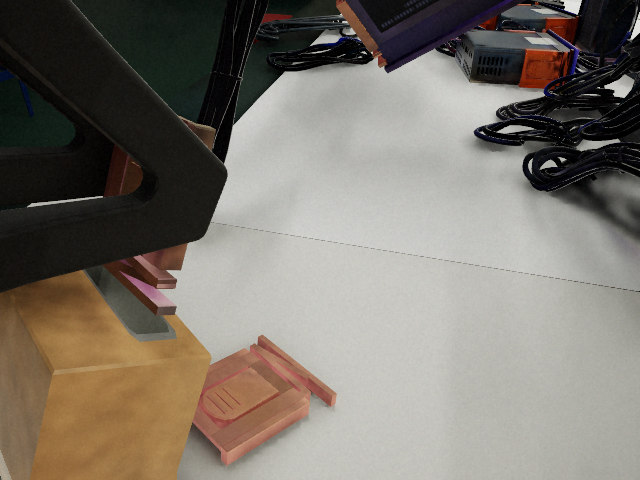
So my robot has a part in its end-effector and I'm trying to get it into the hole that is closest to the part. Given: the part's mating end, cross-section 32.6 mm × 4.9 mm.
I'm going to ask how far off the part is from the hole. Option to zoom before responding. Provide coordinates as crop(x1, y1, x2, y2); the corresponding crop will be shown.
crop(0, 190, 270, 460)
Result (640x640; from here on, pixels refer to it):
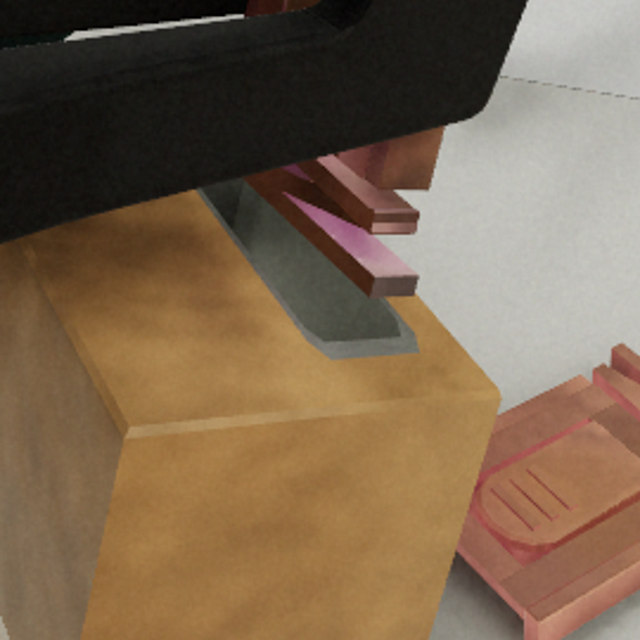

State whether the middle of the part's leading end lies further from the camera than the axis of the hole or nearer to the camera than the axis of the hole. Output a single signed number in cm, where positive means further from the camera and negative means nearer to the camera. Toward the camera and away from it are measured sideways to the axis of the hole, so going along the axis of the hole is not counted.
-1.11

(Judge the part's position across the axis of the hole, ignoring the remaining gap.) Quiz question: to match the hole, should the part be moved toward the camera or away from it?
Away from it

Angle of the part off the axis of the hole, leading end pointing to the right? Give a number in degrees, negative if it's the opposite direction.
+1

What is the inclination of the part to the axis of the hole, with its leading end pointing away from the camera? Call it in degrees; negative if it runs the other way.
-5

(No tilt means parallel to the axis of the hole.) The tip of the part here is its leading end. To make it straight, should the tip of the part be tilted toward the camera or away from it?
The tip should be tilted 5° away from the camera.
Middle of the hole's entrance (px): [284, 238]
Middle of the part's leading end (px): [302, 215]
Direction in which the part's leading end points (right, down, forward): [-0.28, 0.93, 0.22]
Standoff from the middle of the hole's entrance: 0.80 cm
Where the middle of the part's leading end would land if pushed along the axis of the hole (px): [283, 295]
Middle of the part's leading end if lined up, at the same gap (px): [302, 163]
